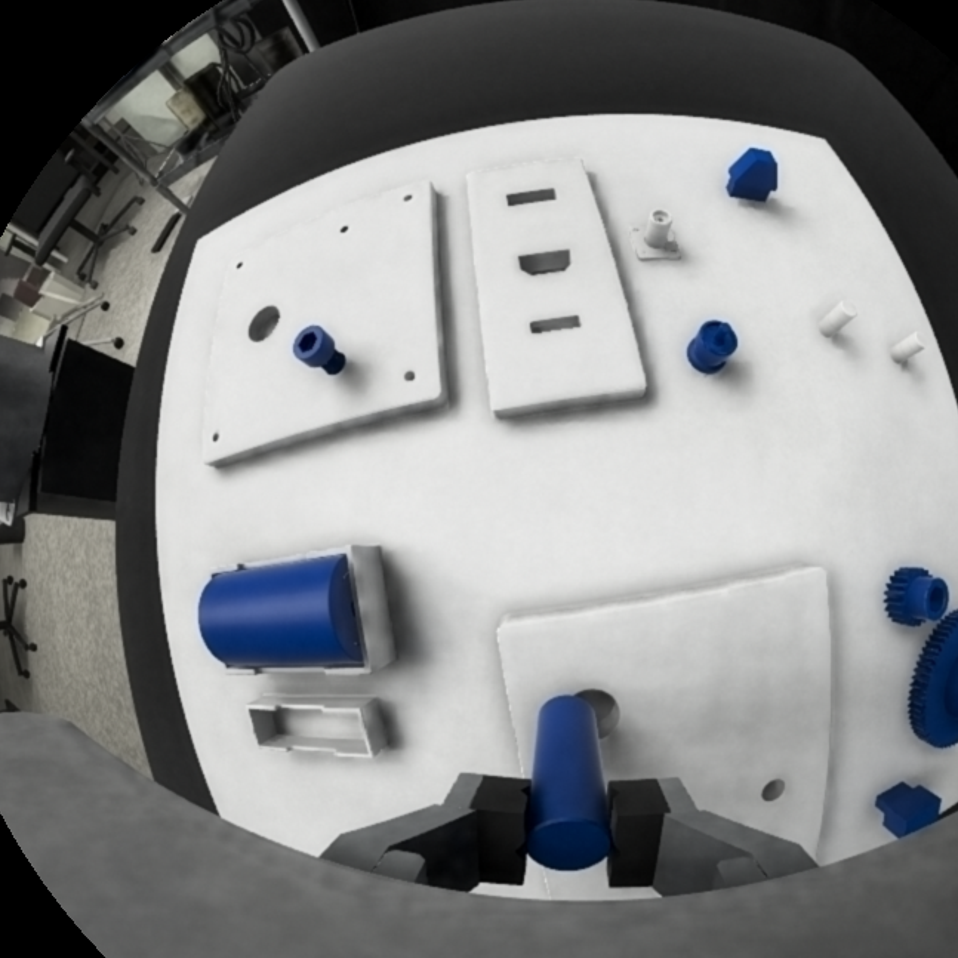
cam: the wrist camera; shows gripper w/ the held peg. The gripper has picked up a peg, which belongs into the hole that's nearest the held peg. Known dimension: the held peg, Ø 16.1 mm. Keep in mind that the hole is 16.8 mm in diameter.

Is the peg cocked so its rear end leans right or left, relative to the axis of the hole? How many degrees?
0°
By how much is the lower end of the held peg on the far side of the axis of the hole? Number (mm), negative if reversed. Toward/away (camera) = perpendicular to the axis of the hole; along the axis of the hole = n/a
-2.0
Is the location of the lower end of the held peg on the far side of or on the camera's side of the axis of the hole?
Camera's side
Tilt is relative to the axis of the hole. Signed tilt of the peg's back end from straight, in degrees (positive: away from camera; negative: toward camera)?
+9°
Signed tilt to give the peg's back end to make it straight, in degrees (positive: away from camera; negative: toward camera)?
-9°
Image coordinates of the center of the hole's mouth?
(591, 715)
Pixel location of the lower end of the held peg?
(566, 718)
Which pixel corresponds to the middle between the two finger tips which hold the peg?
(568, 804)
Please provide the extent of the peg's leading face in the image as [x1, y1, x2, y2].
[537, 694, 595, 741]
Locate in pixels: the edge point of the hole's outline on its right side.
(620, 713)
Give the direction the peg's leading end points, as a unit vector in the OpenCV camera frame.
[0.03, -0.09, 1.00]
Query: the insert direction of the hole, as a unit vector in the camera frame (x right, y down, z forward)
[0.05, 0.06, 1.00]
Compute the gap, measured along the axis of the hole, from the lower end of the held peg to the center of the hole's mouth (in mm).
5.8
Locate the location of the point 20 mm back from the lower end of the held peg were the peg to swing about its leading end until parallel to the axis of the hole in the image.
(566, 750)
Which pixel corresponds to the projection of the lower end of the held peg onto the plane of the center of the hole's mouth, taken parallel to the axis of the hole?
(566, 711)
